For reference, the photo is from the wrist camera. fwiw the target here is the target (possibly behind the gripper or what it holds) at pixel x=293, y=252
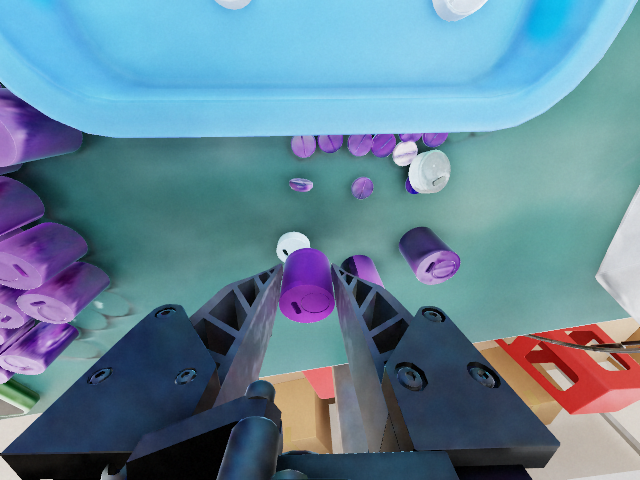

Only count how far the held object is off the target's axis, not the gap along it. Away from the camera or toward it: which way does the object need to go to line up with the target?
away

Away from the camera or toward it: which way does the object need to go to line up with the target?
away

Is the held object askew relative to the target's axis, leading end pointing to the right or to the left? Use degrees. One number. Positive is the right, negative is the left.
1

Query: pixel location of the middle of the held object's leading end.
(307, 266)

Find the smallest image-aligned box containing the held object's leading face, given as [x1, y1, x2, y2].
[284, 247, 329, 282]

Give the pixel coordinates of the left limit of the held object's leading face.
(284, 265)

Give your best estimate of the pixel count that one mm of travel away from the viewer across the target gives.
1.2

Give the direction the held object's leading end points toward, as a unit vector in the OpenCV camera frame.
[-0.05, -0.53, 0.84]

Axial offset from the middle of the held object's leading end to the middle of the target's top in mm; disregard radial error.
18 mm

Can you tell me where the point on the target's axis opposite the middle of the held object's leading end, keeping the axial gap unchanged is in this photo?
(292, 269)

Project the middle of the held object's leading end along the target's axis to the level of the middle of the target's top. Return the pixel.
(306, 249)

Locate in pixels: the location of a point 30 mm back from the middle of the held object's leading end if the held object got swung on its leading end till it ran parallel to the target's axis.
(308, 305)
